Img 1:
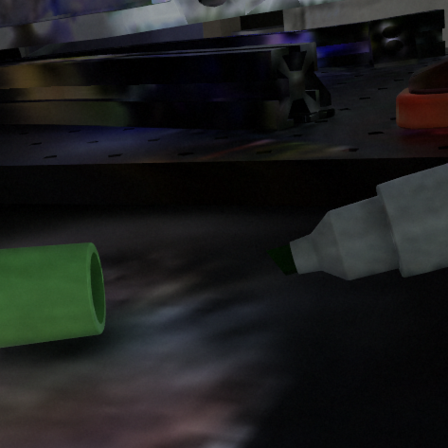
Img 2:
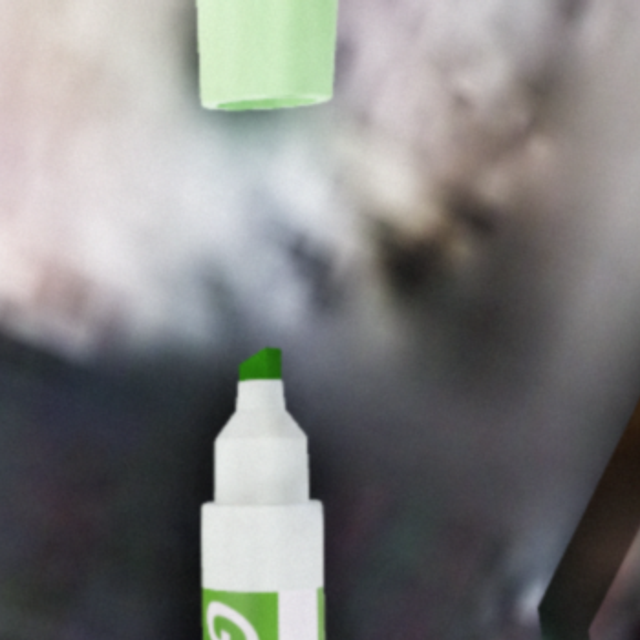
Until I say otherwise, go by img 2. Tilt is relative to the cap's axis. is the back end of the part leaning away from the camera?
no
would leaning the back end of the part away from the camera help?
yes
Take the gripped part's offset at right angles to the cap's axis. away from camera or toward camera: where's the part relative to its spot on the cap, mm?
toward camera, 2.2 mm
